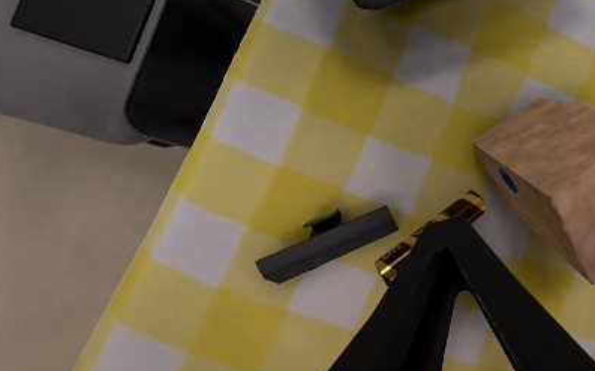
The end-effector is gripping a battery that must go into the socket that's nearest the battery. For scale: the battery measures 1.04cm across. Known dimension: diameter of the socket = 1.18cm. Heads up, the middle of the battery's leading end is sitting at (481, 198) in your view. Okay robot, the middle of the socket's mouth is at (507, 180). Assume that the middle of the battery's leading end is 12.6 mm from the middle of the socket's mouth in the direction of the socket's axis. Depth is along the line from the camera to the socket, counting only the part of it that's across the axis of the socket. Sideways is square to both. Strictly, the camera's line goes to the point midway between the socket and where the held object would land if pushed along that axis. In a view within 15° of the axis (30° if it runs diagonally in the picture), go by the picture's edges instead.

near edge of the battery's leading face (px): (484, 196)
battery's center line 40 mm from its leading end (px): (392, 267)
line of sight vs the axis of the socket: 77.8 degrees
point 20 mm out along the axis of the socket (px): (465, 209)
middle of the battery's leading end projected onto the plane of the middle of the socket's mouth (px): (506, 180)
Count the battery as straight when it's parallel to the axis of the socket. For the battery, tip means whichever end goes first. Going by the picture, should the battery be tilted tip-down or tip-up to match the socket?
tip-down
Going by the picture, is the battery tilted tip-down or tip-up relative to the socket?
tip-up
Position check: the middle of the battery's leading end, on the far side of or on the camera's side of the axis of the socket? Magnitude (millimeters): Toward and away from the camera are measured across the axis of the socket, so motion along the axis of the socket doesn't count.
Hard to tell from this view: probably between 6.0 mm to the camera's side and 6.0 mm to the far side. A closer look or another angle would help.
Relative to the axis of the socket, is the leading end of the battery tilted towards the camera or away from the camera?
away
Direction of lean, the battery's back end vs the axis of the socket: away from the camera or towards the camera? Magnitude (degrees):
towards, 11.7 degrees
